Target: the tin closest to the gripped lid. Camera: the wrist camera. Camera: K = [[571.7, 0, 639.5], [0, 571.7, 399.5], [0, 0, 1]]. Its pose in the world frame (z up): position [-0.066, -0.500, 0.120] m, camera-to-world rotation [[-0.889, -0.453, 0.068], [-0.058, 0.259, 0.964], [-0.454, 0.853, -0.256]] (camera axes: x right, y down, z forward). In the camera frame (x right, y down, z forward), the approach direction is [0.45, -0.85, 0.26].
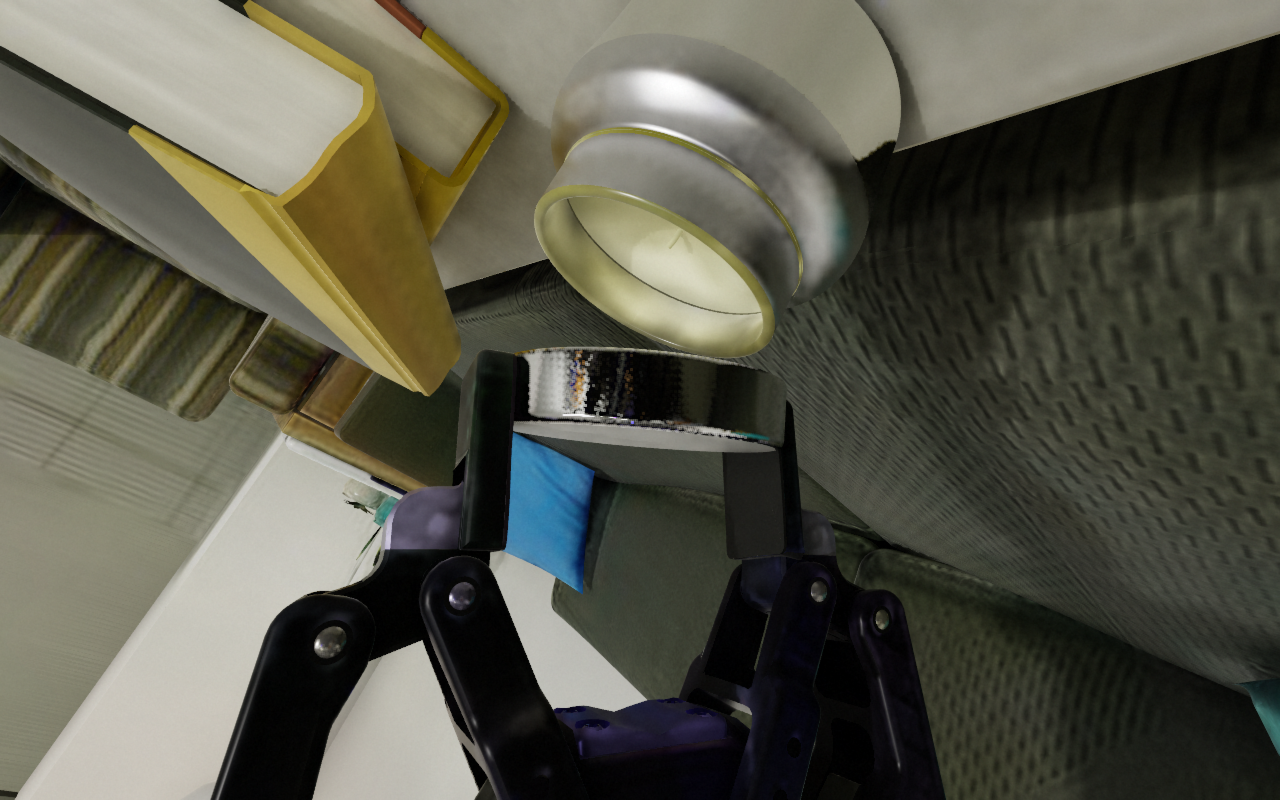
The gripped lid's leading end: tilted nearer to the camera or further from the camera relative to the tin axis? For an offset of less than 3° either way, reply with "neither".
nearer
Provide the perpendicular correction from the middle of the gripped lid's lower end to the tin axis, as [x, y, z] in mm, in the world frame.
[8.7, -3.9, 0.0]
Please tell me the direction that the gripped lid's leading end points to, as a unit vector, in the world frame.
[0.38, -0.13, -0.91]
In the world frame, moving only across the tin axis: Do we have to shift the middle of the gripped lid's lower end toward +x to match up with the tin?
yes
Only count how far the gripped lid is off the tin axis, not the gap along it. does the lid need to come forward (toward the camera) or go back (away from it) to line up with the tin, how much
forward, 2.9 mm
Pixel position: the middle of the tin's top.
[648, 287]
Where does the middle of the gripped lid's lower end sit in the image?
[643, 379]
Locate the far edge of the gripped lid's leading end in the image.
[624, 397]
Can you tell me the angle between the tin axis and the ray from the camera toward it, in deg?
65°
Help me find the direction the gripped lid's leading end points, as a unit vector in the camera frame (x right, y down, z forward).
[0.08, -0.99, 0.13]
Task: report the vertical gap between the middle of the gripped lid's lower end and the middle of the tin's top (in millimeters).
19.4 mm
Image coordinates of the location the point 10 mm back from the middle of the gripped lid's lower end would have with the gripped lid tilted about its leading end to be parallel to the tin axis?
[622, 417]
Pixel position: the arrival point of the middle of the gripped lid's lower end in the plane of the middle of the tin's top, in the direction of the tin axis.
[680, 310]
